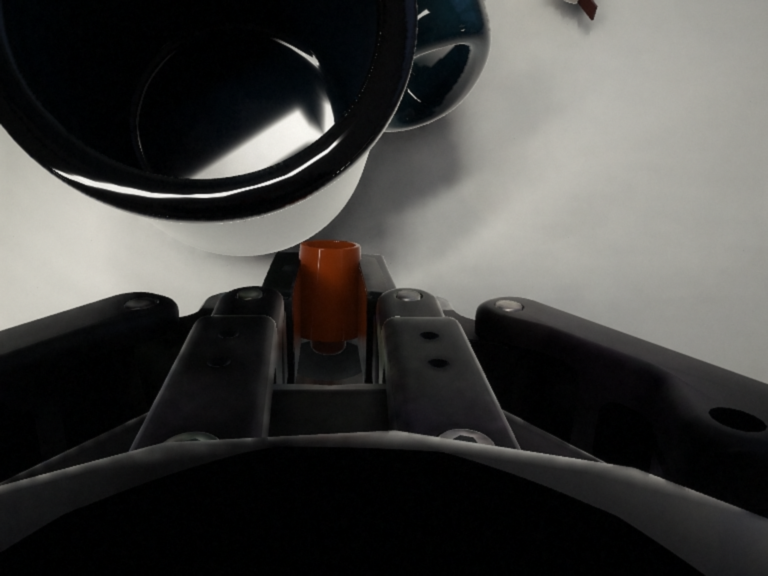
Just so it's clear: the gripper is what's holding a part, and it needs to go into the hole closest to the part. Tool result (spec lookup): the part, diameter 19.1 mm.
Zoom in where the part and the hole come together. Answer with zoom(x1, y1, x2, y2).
zoom(230, 230, 440, 440)
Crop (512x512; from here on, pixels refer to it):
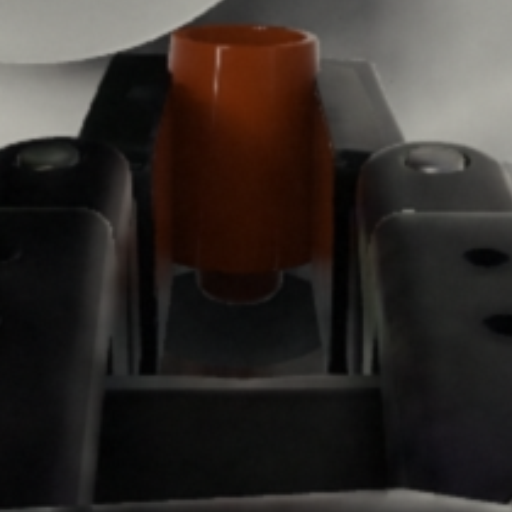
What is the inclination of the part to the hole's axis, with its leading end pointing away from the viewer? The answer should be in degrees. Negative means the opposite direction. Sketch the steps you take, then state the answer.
Leading end at (239, 293)
20 mm back along its center line: (243, 114)
If it were straight, that would be at (244, 124)
The difference has a component of 12.5 px away from the viewer
At about 3.58 px/mm, that's 12.5 / 3.58 = 3.5 mm
Its tail end leans asin(3.5 / 20) = 10° that way, so its leading end points toward the viewer
So: -10
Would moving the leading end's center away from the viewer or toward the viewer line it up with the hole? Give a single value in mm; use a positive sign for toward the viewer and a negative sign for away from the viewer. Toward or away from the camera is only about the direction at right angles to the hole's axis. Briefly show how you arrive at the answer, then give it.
Leading end at (239, 293), hole at (238, 313)
Gap along the axis ≈ 1.6 mm
Pushed straight in, it lands at (238, 306)
Its miss has a component of 7.1 px away from the viewer
Scale that way ≈ 4.61 px/mm
Offset = 7.1 / 4.61 = 1.5 mm
So: 1.5
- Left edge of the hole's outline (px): (137, 311)
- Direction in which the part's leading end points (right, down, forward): [-0.04, 0.97, 0.22]
